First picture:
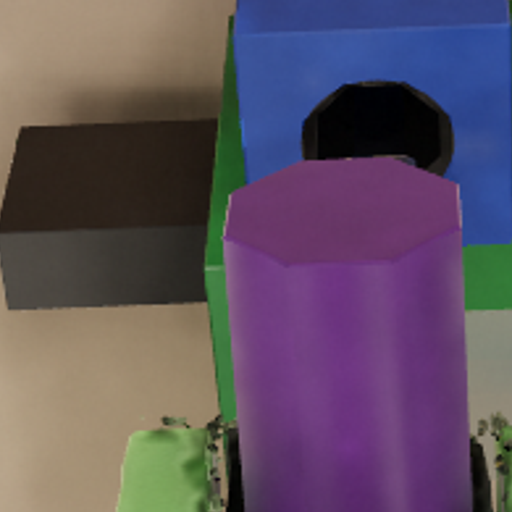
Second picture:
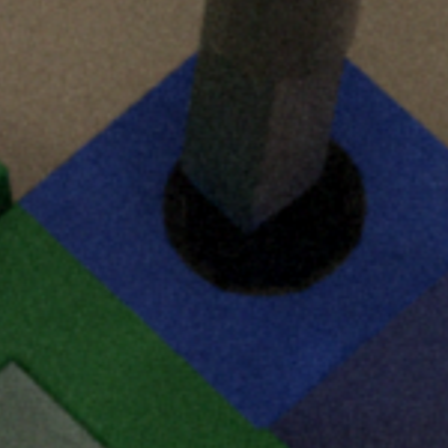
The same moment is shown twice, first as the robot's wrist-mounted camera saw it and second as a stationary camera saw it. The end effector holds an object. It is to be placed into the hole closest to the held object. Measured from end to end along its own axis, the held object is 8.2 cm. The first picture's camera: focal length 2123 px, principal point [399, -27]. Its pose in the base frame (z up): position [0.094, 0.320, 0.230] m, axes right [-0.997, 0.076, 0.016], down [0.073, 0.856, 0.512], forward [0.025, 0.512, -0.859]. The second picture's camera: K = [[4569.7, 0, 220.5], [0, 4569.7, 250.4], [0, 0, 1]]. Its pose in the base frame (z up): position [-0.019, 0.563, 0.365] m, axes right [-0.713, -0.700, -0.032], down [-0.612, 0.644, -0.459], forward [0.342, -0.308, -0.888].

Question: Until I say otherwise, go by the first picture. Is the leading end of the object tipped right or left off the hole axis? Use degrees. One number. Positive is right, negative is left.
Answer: 1
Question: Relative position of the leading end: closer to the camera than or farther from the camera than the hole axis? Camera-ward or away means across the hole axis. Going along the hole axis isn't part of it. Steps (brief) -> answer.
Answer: The first picture: leading end at [377, 182], hole at [377, 144]
The second picture: leading end at [247, 190], hole at [264, 205]
Let g be the gap along the axis, d the offset away from the first picture's camera, and s the offset to the right in the first picture
s ≈ -0.1 mm
In the first picture it looks 3.9 mm out along the axis: 0.58 g + 0.82 d = 3.9
In the second picture it looks 1.3 mm out along the axis: 0.47 g - 0.56 d - 0.68 s = 1.3
Solving: g = 4.5 mm, d = 1.6 mm
Answer: farther
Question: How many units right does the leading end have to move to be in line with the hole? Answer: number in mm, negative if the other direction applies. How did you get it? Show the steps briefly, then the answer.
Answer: Leading end at [377, 182], hole at [377, 144]
Gap along the axis ≈ 4.5 mm
Pushed straight in, it lands at [377, 156]
Its miss has a component of 0.5 px left
Scale that way ≈ 9.63 px/mm
Offset = 0.5 / 9.63 = 0.1 mm
Answer: 0.1
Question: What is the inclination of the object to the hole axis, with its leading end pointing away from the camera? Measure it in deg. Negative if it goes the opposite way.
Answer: 11
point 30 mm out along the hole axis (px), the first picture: [380, 334]
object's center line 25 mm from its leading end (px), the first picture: [375, 302]
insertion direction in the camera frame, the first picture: [-0.02, -0.51, 0.86]
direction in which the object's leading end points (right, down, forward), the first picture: [0.00, -0.34, 0.94]
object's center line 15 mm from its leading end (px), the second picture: [267, 73]
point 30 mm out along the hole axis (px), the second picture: [254, 11]
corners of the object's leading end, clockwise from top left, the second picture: [183, 185], [248, 138], [310, 195], [246, 242]
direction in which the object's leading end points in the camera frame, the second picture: [-0.10, 0.57, 0.81]
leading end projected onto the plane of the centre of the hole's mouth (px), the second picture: [248, 217]
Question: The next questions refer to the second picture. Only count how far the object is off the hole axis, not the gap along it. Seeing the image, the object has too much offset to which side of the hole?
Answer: The left
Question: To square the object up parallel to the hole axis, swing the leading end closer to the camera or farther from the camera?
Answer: farther
